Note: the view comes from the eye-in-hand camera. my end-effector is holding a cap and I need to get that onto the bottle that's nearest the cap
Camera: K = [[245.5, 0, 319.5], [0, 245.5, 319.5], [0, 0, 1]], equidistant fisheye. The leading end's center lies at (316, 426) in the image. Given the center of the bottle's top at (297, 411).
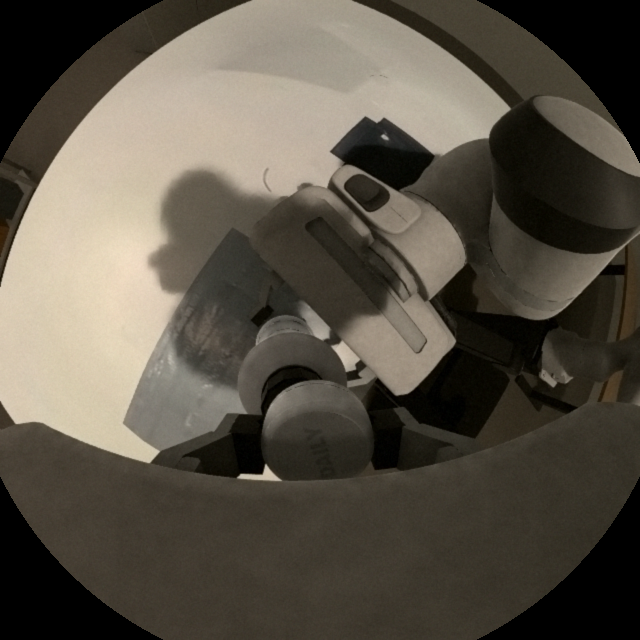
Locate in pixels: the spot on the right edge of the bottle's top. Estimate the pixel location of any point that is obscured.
(332, 402)
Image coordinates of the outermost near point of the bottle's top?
(289, 377)
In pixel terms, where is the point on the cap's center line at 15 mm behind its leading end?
(317, 447)
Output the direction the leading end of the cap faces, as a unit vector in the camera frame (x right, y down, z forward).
[-0.04, -0.09, 1.00]
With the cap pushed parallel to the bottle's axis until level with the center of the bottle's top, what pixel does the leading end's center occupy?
(310, 405)
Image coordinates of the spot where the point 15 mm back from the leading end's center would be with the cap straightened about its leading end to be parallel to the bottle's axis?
(323, 447)
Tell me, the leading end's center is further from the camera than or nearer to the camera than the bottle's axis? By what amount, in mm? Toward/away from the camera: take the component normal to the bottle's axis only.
Nearer, 1.3 mm
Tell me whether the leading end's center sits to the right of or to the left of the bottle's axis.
Right
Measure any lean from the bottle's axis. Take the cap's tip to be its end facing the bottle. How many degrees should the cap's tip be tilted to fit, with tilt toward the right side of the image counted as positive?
-7.1°
